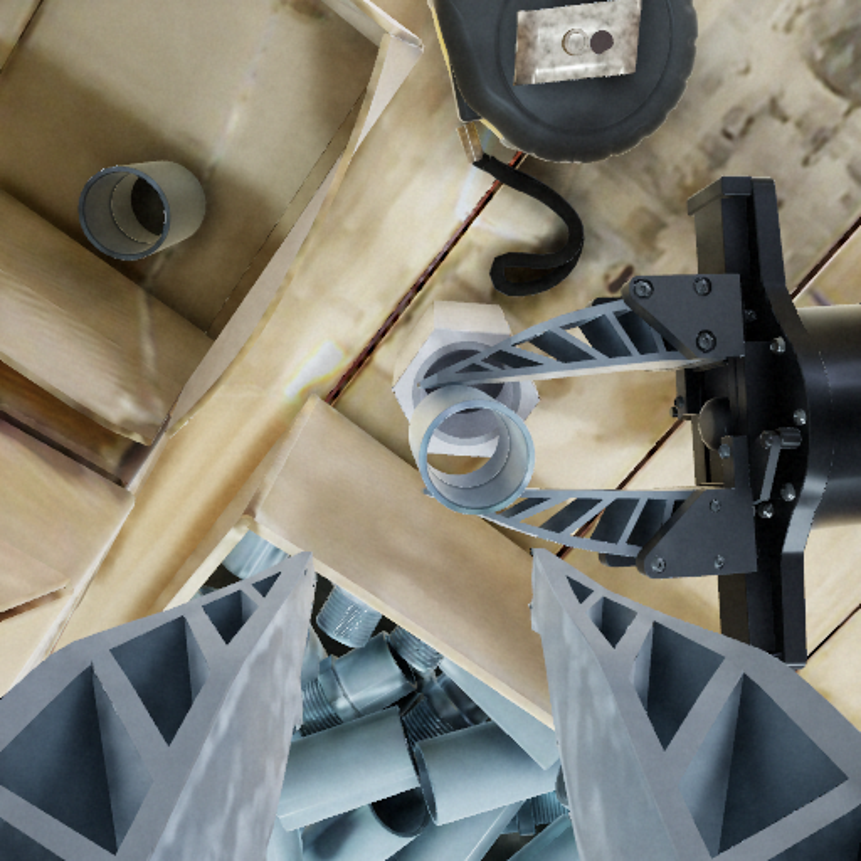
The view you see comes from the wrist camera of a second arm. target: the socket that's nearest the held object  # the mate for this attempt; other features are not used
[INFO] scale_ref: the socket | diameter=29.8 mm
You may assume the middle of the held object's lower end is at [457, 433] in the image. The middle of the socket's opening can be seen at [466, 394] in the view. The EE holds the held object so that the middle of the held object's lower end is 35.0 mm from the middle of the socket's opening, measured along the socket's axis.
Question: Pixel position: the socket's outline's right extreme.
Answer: [512, 389]

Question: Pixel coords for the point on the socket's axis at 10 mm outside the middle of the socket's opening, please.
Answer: [467, 403]

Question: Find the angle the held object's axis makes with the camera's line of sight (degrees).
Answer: 9 degrees

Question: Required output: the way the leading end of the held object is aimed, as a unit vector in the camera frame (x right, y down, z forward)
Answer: [-0.07, -0.12, 0.99]

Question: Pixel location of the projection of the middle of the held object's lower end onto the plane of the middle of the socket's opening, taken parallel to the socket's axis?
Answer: [454, 400]

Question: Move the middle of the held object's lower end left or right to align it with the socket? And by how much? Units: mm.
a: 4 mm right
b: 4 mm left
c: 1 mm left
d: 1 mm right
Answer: a

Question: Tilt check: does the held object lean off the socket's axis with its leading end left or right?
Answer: Left

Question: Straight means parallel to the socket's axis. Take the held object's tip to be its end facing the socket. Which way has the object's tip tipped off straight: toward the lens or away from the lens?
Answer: Away from the lens, by 10°.

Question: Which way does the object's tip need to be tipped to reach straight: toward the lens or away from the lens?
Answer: Toward the lens, by 10°.

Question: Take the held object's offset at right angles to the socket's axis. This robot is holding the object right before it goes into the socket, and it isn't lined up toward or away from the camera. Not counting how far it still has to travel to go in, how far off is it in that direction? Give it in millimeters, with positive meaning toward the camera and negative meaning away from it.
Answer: -1 mm

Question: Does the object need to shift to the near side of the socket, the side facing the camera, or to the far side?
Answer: near
